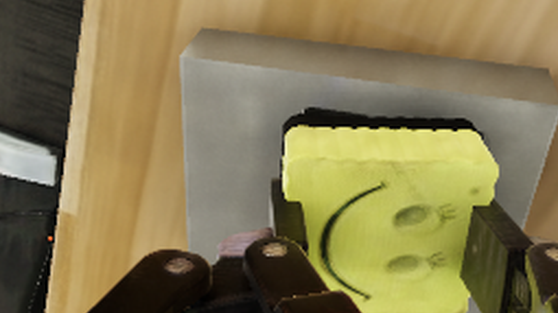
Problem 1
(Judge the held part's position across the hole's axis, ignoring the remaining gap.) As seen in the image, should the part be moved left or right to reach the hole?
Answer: Right
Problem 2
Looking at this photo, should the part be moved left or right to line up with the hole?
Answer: It should be moved right.
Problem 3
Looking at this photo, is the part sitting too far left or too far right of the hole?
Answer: It's sitting too far left.
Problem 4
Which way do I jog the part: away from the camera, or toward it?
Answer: away
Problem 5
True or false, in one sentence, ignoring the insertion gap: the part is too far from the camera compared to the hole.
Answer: False, it is not too far from the camera.
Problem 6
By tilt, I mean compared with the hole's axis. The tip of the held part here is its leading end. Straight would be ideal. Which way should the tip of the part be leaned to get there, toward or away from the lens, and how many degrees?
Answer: Toward the lens, 3°
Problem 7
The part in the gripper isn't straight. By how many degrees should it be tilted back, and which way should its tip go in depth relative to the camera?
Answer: 3°, tip toward the camera
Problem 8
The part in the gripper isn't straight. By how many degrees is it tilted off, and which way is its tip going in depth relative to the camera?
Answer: 3°, tip away from the camera
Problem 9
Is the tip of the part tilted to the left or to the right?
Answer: The tip is tilted to the left.
